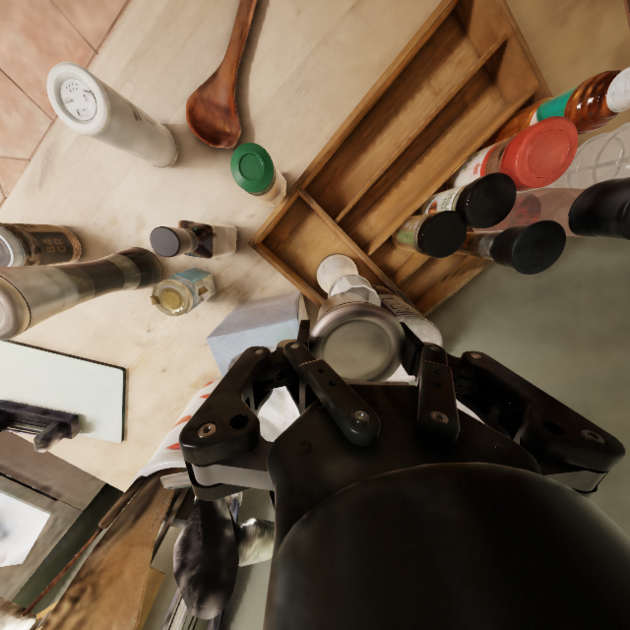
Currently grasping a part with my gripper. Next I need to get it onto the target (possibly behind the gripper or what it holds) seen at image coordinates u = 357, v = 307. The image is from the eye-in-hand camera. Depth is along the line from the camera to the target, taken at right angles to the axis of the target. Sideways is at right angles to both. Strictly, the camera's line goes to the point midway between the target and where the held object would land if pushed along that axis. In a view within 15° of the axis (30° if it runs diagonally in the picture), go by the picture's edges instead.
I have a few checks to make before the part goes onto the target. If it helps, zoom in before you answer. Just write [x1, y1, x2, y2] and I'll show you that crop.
[280, 260, 400, 380]
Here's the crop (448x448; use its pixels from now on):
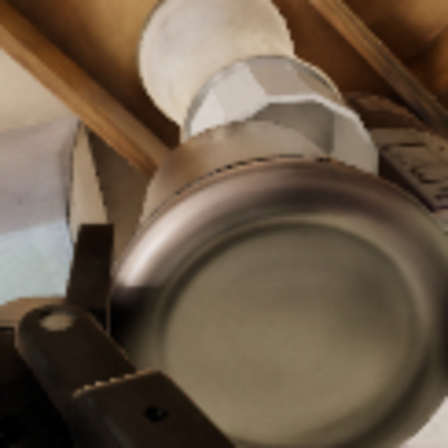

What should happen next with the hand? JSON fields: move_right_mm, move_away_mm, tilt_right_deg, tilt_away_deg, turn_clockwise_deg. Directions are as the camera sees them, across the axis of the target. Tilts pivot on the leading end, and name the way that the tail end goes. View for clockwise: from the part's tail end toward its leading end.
{"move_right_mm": 14.4, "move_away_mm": -1.3, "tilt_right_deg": 1, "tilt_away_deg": 1, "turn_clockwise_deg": 0}
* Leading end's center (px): [243, 216]
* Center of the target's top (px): [291, 179]
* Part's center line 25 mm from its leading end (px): [258, 259]
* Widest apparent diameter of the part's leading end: 201 px
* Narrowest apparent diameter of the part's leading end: 183 px
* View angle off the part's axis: 23 degrees
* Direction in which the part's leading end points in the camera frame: [0.00, -0.35, 0.94]
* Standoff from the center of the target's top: 3.9 mm
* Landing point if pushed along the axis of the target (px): [241, 210]
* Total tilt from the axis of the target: 1 degree
